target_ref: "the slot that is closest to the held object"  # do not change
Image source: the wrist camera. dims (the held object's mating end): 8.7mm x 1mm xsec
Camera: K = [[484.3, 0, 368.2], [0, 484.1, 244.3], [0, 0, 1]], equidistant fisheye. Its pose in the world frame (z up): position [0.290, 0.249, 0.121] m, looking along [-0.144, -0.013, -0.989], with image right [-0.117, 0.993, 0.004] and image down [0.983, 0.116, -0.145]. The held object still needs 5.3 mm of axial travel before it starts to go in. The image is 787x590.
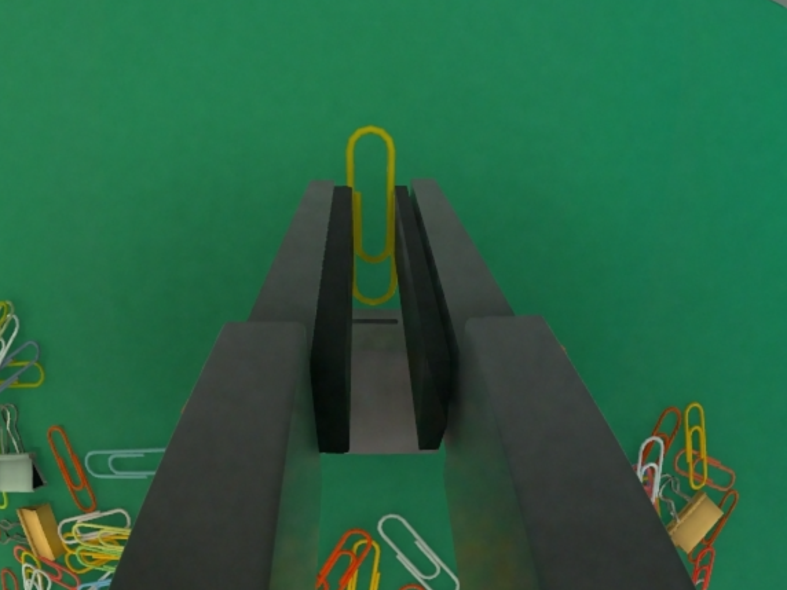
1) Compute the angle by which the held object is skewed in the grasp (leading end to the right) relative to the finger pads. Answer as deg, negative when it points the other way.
0
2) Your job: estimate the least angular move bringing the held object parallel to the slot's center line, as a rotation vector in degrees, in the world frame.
[0, -1, -1]
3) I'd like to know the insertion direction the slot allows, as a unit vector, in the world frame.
[0.84, 0.09, -0.53]
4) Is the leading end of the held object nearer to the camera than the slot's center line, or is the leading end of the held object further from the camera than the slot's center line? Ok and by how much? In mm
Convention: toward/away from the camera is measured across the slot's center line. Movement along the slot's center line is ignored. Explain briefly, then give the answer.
Leading end at [373, 305], slot at [374, 321]
Gap along the axis ≈ 5.3 mm
Pushed straight in, it lands at [372, 329]
Its miss has a component of 7.9 px nearer to the camera
Scale that way ≈ 2.85 px/mm
Offset = 7.9 / 2.85 = 2.8 mm
So: Nearer, 2.8 mm
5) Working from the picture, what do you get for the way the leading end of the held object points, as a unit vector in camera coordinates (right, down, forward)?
[0.00, 0.91, 0.41]
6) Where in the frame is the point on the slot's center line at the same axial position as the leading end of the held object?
[374, 297]
